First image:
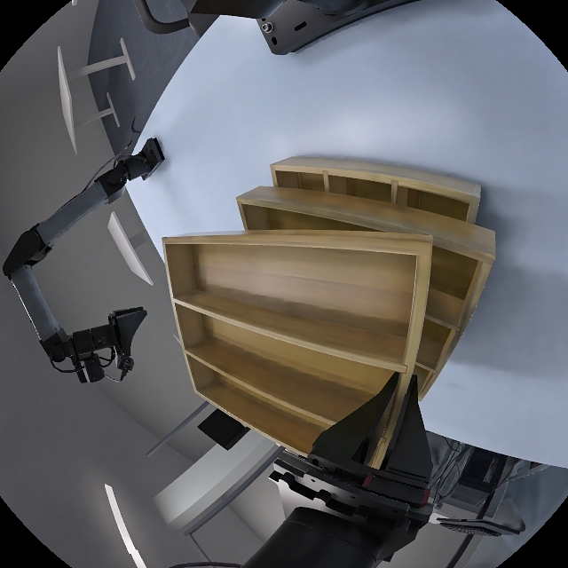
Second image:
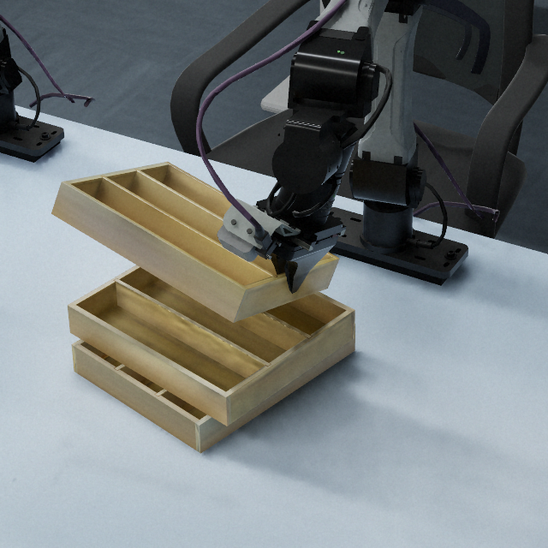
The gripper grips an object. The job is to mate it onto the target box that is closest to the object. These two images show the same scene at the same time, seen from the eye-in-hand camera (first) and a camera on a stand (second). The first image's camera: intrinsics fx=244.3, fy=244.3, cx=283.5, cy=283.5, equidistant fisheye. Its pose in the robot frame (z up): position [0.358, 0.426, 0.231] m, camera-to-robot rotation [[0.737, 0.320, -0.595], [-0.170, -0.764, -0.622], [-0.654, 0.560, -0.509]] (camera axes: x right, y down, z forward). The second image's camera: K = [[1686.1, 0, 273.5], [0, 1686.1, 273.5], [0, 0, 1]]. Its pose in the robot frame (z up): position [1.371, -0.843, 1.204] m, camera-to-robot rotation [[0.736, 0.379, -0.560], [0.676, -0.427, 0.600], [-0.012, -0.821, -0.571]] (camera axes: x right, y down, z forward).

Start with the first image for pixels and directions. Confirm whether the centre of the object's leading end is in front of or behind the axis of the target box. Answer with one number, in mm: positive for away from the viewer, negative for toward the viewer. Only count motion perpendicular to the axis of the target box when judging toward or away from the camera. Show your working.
The first image: leading end at x=279, y=341, target box at x=337, y=306
The second image: leading end at x=192, y=252, target box at x=210, y=307
Let g be the gap along the axis, d the offset away from the first image's camera, and s the offset to the right in the first image
s ≈ -18.3 mm
In the first image it looks 62.1 mm out along the axis: 0.81 g + 0.58 d + 0.03 s = 62.1
In the second image it looks -17.8 mm across the axis (right is positive): -0.97 d + 0.23 s = -17.8
Solving: g = 67.3 mm, d = 14.0 mm
=> 14.0
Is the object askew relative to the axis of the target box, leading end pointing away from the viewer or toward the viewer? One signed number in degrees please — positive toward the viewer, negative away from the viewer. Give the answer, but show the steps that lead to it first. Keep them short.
If it were straight, the object would be seen about 69° from end-on
It's seen about 47° from end-on
Its tail end leans 69 - 47 = 22° toward the viewer, so its leading end points away from the viewer
=> -22
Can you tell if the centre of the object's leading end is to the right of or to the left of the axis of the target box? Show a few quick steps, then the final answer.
Leading end at x=279, y=341, target box at x=337, y=306
Gap along the axis ≈ 67.0 mm
Pushed straight on, it lands at x=319, y=300
Its miss has a component of 16.9 px to the left
Scale that way ≈ 0.93 px/mm
Offset = 16.9 / 0.93 = 18.2 mm
=> Left
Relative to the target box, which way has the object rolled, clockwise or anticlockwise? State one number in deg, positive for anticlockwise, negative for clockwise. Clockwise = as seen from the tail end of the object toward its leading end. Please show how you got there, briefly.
Across its leading end, its midline runs from x=272, y=229 to x=284, y=415
Matched to the target box, that would run from x=288, y=231 to x=273, y=409
So it's rolled about 9° anticlockwise
=> 9
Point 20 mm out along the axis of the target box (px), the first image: x=326, y=318
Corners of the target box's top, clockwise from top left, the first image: x=235, y=197, x=496, y=256, x=420, y=402, x=272, y=323
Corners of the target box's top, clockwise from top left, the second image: x=66, y=305, x=197, y=228, x=355, y=309, x=226, y=398
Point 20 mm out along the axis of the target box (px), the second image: x=210, y=293
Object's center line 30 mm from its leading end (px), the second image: x=201, y=228
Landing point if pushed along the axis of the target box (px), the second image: x=194, y=300
